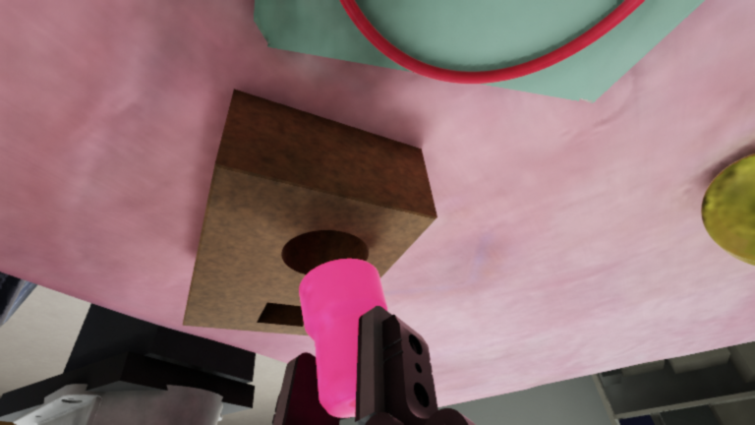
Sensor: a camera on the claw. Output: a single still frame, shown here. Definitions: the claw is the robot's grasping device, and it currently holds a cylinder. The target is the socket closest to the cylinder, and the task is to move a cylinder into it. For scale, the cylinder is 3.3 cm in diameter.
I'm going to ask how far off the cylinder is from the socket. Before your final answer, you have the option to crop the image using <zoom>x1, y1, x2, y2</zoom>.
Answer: <zoom>180, 130, 470, 420</zoom>
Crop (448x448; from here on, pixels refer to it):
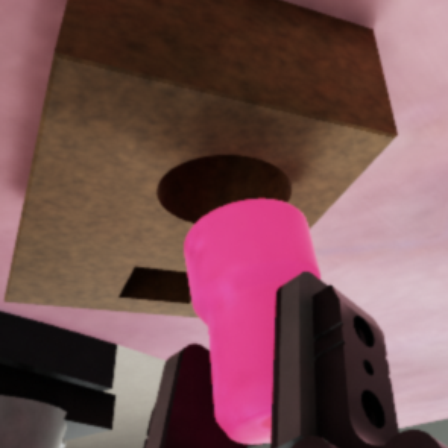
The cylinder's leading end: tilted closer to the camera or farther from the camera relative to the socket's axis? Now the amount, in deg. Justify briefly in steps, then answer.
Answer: Leading end at (245,232)
30 mm back along its center line: (267,340)
If it were straight, that would be at (249,347)
The difference has a component of 3.5 px closer to the camera
At about 1.43 px/mm, that's 3.5 / 1.43 = 2.4 mm
Its tail end leans asin(2.4 / 30) = 5° that way, so its leading end points farther from the camera
So: 5° farther
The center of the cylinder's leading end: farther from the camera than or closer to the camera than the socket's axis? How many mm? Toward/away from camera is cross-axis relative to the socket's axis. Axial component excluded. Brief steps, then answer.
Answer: Leading end at (245,232), socket at (225,193)
Gap along the axis ≈ 16.4 mm
Pushed straight in, it lands at (244,181)
Its miss has a component of 12.3 px closer to the camera
Scale that way ≈ 1.89 px/mm
Offset = 12.3 / 1.89 = 6.5 mm
So: 6.5 mm closer
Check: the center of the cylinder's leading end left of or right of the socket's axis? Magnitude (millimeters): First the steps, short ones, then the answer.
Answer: Leading end at (245,232), socket at (225,193)
Gap along the axis ≈ 16.4 mm
Pushed straight in, it lands at (244,181)
Its miss has a component of 19.2 px right
Scale that way ≈ 3.51 px/mm
Offset = 19.2 / 3.51 = 5.5 mm
So: 5.5 mm right
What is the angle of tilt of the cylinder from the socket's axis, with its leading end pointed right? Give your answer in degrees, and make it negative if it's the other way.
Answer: -8
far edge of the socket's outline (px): (226,226)
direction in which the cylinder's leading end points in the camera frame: [-0.24, -0.72, 0.65]
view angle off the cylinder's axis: 58°
